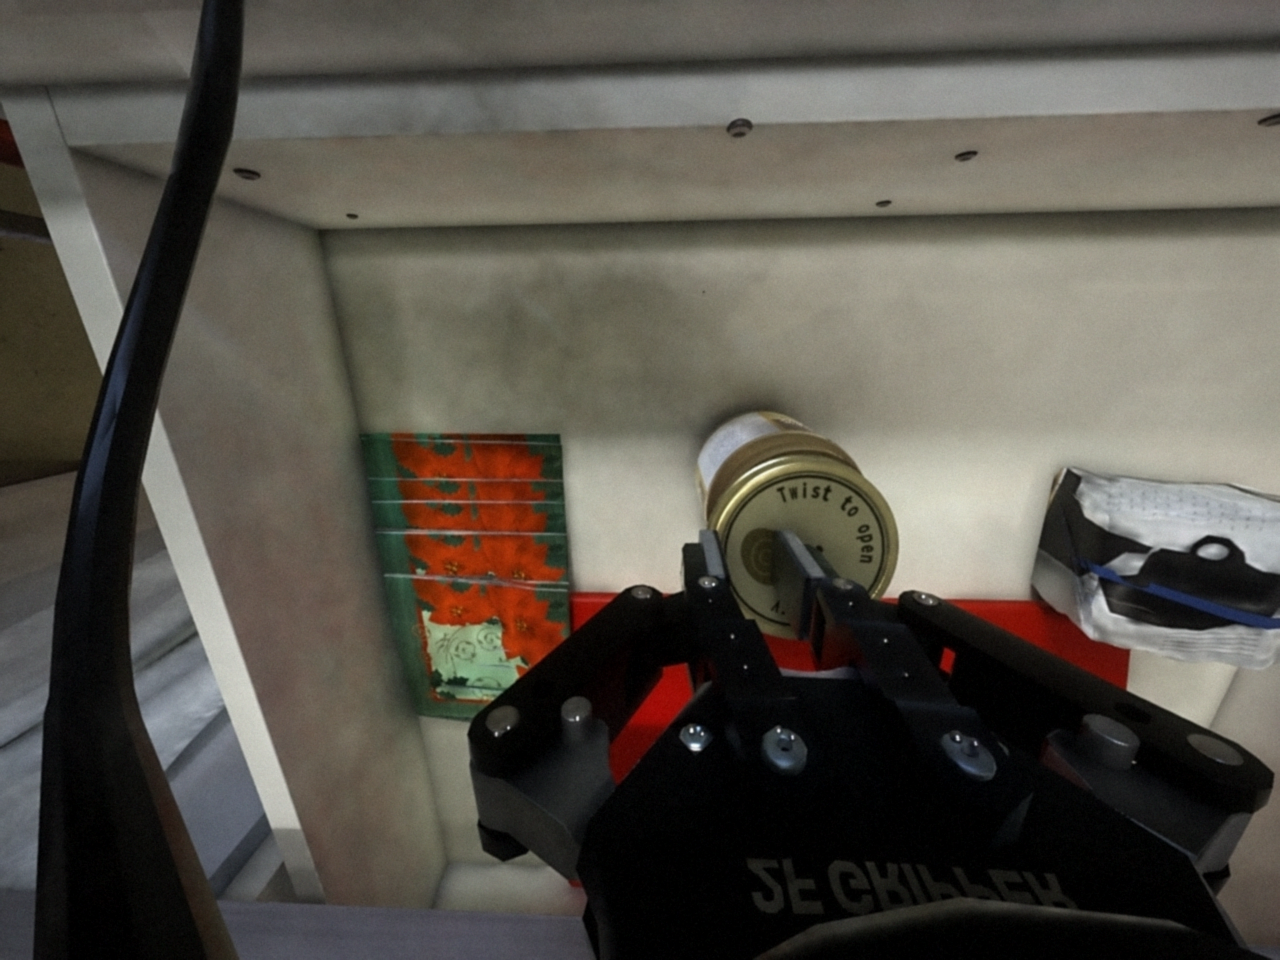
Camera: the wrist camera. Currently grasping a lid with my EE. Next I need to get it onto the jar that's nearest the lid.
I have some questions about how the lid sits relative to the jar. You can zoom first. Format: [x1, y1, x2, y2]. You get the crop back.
[650, 390, 940, 680]
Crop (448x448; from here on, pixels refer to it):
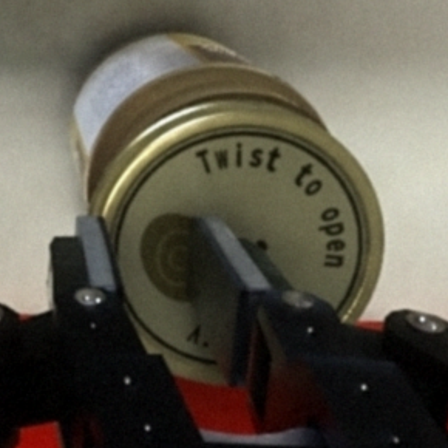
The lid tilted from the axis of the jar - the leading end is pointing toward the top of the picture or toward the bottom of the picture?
down
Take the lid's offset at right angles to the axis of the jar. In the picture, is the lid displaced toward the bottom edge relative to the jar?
Yes
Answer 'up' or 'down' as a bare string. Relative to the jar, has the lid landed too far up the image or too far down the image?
down
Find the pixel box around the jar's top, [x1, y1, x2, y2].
[104, 91, 352, 315]
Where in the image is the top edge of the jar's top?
(240,90)
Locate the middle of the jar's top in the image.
(226,209)
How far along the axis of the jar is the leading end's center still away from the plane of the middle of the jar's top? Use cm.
1.35 cm
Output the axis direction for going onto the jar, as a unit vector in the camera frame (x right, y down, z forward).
[0.04, -0.30, 0.95]
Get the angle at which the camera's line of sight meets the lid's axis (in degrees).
25°
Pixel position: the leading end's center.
(226,241)
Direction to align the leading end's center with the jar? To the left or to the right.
right
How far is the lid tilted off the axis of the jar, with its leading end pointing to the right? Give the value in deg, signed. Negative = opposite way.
-1
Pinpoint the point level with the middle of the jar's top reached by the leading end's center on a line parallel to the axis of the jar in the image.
(211,219)
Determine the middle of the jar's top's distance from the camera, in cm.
19.7 cm
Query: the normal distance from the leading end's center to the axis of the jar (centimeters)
0.49 cm
